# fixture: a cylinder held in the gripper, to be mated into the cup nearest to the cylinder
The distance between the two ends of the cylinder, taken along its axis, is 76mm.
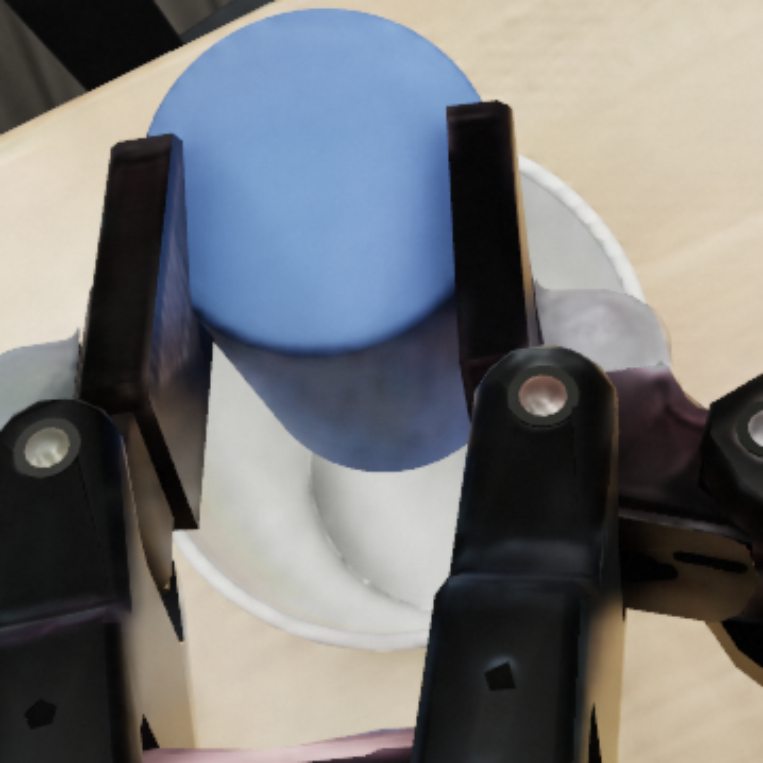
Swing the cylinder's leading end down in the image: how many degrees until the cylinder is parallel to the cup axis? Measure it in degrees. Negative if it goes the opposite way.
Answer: -1

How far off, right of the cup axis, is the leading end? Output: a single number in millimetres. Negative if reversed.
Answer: 0.9

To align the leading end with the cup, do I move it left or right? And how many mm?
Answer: left, 0.9 mm
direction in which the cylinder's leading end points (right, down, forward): [0.09, 0.24, 0.97]
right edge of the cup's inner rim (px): (643, 372)
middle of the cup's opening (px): (387, 380)
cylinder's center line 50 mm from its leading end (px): (345, 246)

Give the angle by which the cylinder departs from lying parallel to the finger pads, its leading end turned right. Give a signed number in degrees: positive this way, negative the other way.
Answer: -1

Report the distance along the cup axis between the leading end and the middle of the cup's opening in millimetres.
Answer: Unclear from nearly end-on: probably 0 to 13 mm. A look from the side would settle it.
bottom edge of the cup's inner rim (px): (387, 636)

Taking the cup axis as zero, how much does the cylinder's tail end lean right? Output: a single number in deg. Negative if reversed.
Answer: 3

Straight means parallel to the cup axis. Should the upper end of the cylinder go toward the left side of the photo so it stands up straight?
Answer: Yes

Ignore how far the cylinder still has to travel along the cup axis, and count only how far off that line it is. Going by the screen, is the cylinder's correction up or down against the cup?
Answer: The correction is down on the screen.

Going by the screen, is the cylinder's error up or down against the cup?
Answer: The error is up on the screen.
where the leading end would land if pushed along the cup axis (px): (393, 353)
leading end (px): (386, 343)
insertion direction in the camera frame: [0.15, 0.22, 0.96]
